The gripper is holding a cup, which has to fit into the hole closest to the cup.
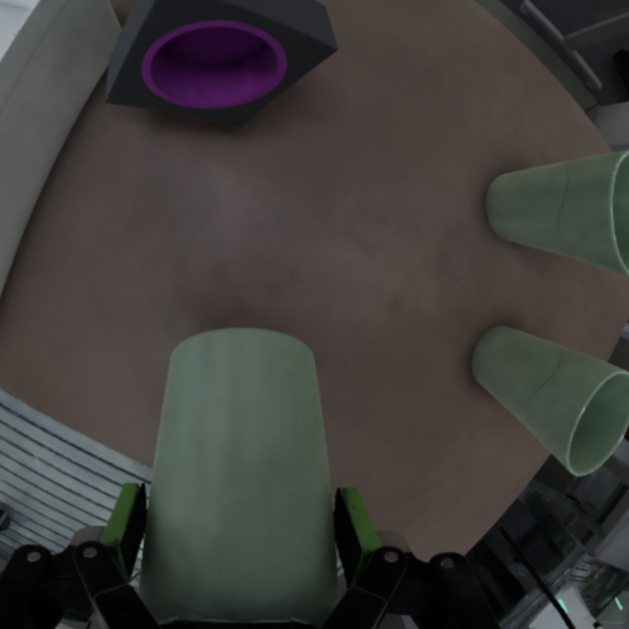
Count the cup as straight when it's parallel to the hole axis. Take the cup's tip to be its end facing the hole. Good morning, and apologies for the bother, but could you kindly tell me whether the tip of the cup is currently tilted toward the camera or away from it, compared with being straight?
Away

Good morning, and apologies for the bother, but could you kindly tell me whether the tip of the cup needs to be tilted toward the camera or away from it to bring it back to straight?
Toward
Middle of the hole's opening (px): (214,70)
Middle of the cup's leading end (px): (242,359)
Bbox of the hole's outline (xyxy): [150, 26, 277, 104]
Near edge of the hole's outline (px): (210,27)
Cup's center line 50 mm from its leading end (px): (240,466)
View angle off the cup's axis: 66°
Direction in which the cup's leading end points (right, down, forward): [0.03, -0.90, 0.43]
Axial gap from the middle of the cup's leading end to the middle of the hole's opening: 163 mm
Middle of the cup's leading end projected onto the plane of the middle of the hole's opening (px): (222,70)
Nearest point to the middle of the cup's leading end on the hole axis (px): (232,360)
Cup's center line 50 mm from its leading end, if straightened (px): (248,462)
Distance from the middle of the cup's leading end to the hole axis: 5 mm
